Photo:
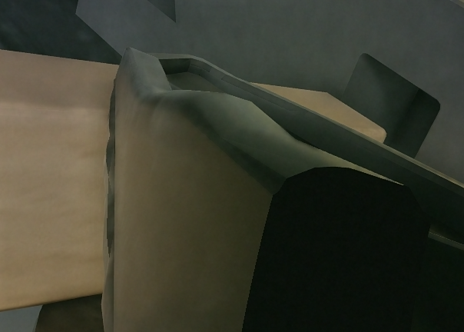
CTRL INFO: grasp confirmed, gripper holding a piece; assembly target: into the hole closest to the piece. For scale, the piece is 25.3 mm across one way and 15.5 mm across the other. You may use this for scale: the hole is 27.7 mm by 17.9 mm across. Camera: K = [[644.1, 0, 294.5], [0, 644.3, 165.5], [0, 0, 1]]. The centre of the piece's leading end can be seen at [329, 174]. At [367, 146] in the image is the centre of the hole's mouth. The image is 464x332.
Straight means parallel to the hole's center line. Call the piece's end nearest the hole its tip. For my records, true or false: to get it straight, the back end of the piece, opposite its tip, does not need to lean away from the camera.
False
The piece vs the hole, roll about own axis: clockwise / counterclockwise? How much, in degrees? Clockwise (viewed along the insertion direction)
Counterclockwise, 4 degrees
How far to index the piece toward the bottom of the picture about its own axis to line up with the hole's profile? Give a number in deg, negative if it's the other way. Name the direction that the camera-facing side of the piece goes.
+4
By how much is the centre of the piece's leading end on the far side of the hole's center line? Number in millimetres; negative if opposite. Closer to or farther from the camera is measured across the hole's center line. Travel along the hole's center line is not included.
+6.4
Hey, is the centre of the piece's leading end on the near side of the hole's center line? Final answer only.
No
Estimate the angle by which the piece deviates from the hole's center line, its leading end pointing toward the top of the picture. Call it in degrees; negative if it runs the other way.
-7
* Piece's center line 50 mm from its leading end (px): [64, 179]
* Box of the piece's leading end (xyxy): [275, 90, 391, 258]
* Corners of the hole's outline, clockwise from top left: [362, 50], [443, 103], [372, 238], [305, 181]
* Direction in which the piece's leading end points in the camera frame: [0.67, 0.00, 0.74]
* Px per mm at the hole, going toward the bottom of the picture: 5.7
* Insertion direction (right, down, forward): [0.67, -0.12, 0.73]
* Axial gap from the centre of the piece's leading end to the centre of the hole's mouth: 4.1 mm
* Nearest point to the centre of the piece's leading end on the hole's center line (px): [353, 148]
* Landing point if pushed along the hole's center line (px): [343, 171]
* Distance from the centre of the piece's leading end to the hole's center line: 7.3 mm
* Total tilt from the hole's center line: 7 degrees
